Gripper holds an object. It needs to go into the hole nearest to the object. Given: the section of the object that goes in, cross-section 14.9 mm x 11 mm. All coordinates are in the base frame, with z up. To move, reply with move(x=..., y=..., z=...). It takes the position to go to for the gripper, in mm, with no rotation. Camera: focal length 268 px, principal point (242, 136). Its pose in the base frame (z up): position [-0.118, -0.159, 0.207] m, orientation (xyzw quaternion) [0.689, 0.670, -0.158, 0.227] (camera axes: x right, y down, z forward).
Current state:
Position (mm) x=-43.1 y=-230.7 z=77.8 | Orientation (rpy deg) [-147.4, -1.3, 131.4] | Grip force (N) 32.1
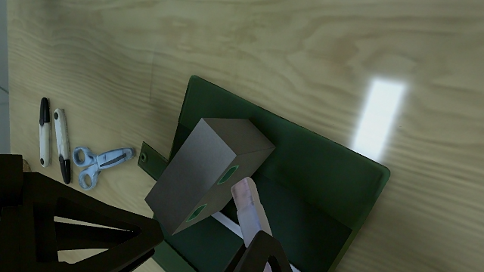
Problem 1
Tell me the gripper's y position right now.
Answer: -230.7 mm

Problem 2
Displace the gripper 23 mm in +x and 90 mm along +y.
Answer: move(x=-20.1, y=-140.7, z=77.8)

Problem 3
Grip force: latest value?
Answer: 32.1 N
